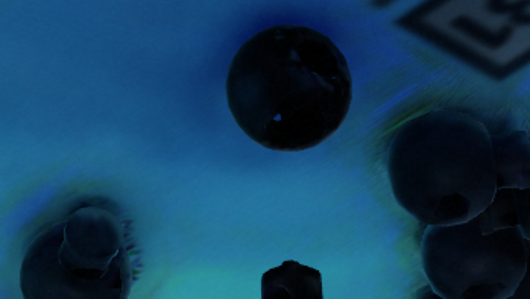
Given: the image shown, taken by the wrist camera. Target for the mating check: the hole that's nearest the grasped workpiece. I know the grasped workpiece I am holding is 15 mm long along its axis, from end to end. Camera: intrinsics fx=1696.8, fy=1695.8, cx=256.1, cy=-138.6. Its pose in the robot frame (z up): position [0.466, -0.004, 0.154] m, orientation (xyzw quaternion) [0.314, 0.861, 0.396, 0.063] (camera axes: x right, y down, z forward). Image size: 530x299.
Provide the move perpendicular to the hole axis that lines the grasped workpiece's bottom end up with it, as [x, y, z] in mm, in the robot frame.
[-5.9, -1.9, 0.0]

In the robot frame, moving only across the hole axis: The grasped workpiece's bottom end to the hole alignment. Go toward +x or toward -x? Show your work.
Move to the right ≈ 4.2 mm, along [-0.86, 0.50, 0.00]
Move away from the viewer ≈ -4.6 mm, along [0.50, 0.86, 0.00]
x: 4.2 × -0.86 + -4.6 × 0.5 = -5.9 mm
Final answer: -x

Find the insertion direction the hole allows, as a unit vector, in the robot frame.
[0.00, 0.00, -1.00]

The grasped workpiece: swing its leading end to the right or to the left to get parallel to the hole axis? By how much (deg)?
6° left

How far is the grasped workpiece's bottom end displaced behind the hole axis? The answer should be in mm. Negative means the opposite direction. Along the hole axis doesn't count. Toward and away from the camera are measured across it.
4.6

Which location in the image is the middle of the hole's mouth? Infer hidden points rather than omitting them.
(296, 127)

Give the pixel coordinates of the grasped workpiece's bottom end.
(290, 264)

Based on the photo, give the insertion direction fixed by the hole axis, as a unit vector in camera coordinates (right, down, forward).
[-0.14, -0.72, 0.68]

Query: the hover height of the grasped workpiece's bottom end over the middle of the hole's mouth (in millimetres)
18.3

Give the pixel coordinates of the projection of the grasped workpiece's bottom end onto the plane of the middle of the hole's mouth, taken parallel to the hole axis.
(270, 151)
